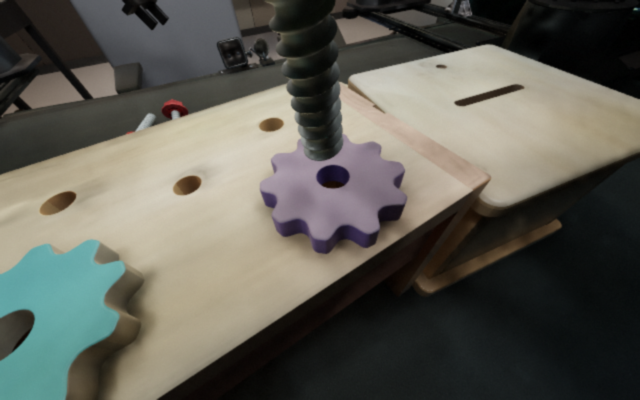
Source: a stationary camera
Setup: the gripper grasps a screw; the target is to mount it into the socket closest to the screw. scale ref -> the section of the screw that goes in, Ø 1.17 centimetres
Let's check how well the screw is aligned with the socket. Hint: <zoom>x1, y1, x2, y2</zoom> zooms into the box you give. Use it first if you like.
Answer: <zoom>160, 0, 520, 360</zoom>
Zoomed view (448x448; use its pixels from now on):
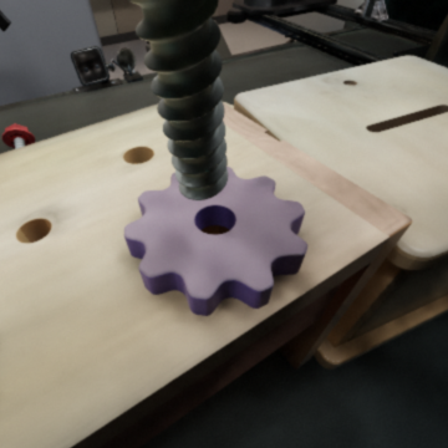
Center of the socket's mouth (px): (215, 219)
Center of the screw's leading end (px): (201, 186)
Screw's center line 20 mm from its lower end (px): (188, 108)
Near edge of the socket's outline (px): (215, 234)
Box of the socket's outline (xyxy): [194, 205, 236, 234]
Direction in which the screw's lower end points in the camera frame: [0.13, 0.49, 0.86]
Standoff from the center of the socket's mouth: 16.7 mm
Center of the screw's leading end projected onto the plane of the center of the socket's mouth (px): (204, 234)
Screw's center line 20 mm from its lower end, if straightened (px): (197, 97)
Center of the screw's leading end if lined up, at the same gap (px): (214, 170)

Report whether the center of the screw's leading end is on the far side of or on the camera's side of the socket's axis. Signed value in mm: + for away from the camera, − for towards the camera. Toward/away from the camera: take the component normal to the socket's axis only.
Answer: -5.9

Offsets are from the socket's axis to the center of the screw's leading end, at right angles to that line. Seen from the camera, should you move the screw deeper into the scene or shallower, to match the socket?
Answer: Deeper

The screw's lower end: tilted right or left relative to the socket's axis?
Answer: Right

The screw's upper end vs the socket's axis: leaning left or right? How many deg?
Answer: 4° left

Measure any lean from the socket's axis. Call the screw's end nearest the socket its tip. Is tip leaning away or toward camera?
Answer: away

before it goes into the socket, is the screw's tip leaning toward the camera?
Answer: no
